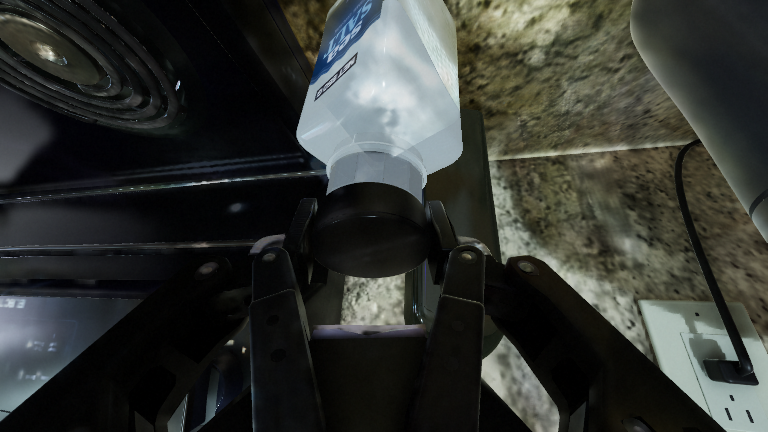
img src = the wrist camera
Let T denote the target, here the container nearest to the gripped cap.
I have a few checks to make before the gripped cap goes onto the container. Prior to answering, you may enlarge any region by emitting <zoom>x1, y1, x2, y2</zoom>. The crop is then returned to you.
<zoom>270, 150, 450, 330</zoom>
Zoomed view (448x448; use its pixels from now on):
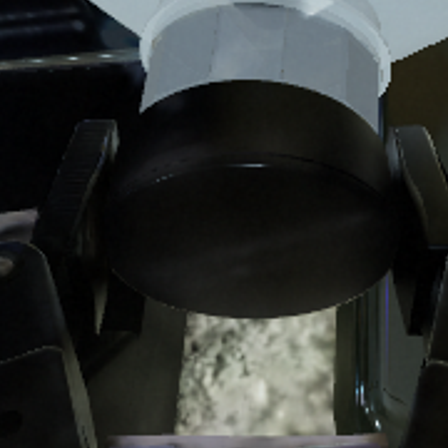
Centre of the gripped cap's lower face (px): (253, 175)
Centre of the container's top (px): (258, 142)
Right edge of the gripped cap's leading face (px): (388, 181)
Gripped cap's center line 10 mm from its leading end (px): (252, 217)
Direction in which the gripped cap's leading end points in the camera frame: [-0.01, -0.79, 0.62]
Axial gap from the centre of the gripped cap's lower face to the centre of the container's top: 7.7 mm
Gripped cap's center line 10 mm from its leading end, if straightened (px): (249, 222)
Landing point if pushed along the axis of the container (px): (256, 142)

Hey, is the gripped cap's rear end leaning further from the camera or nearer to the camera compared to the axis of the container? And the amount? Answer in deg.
13 degrees nearer

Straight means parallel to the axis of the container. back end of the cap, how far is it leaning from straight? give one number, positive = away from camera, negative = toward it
-13°

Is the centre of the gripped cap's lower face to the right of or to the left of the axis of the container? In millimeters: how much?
0.5 mm left

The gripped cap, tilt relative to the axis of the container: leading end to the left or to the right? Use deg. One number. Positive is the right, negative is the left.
-3
